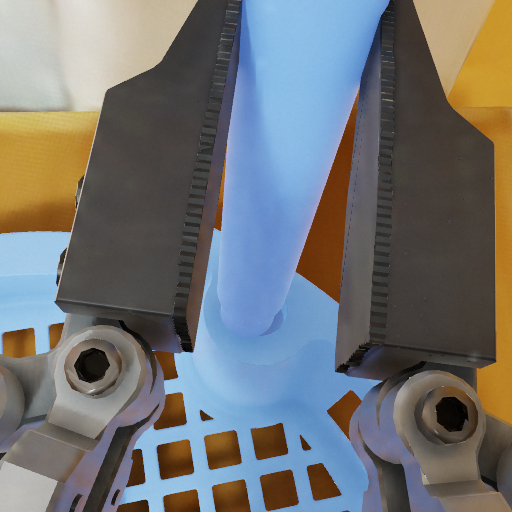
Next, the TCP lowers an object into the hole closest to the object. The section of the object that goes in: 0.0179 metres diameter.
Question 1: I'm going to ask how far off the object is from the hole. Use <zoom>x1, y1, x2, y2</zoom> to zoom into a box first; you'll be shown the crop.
<zoom>160, 200, 350, 390</zoom>
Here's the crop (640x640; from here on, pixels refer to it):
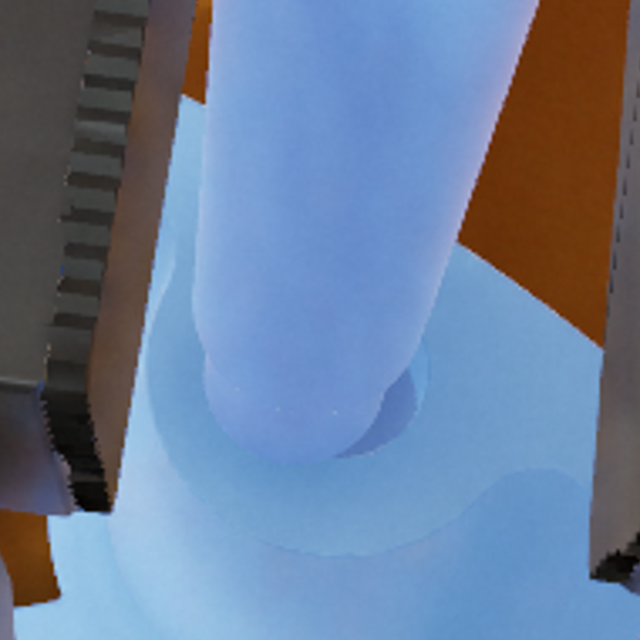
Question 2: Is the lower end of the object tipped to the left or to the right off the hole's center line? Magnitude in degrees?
1° left
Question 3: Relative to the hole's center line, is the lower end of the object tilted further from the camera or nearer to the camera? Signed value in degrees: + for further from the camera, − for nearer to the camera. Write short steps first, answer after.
If it were straight, the object would be seen about 17° from end-on
It's seen about 21° from end-on
Its back end leans 21 - 17 = 4° further from the camera, so its lower end points nearer to the camera
Answer: -4
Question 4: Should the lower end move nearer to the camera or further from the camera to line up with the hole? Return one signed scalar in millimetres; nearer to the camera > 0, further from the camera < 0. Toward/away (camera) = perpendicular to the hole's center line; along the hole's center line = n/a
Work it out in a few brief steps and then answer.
Lower end at [293, 381], hole at [337, 367]
Gap along the axis ≈ 3.6 mm
Pushed straight in, it lands at [291, 391]
Its miss has a component of 32.7 px nearer to the camera
Scale that way ≈ 9.43 px/mm
Offset = 32.7 / 9.43 = 3.5 mm
Answer: -3.5
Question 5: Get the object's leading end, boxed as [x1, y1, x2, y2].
[203, 298, 382, 467]
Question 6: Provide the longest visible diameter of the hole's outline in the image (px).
184
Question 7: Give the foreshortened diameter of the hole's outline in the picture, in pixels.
174
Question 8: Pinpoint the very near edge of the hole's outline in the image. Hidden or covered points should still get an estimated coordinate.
[320, 455]
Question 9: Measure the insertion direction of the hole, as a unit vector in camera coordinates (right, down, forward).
[-0.06, 0.38, 0.92]
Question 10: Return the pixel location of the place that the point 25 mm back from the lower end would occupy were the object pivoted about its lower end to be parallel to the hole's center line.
[306, 297]
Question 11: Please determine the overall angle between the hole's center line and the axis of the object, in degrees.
3
